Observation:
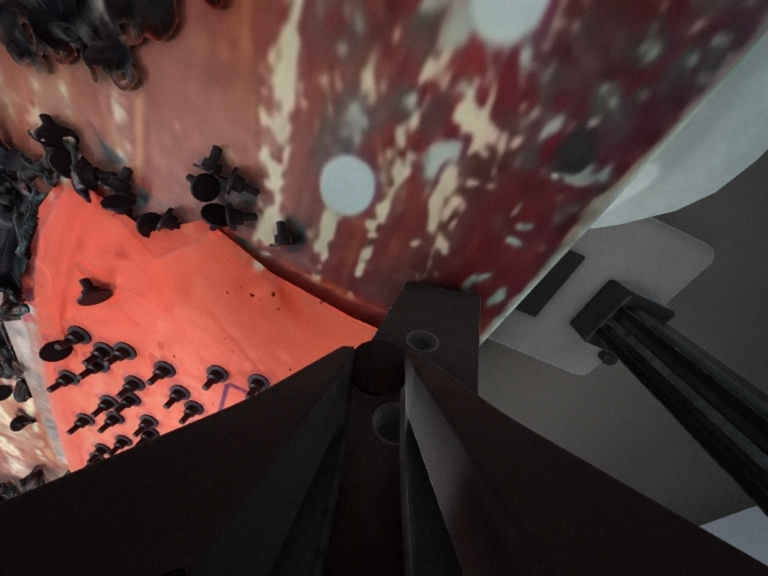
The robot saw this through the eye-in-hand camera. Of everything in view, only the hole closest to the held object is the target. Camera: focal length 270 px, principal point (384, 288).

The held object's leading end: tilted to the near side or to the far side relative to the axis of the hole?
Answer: far side
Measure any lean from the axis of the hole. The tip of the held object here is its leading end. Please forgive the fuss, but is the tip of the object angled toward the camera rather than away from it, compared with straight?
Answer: No
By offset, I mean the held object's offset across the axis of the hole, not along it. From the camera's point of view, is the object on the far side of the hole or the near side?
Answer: The far side
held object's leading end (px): (376, 393)
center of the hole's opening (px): (395, 421)
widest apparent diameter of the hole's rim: 43 px
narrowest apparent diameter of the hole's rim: 38 px
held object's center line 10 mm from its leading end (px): (378, 371)
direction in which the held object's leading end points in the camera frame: [-0.07, 0.77, 0.64]
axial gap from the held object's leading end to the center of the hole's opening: 8.3 mm
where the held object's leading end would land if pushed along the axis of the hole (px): (374, 415)
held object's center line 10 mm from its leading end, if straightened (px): (378, 364)
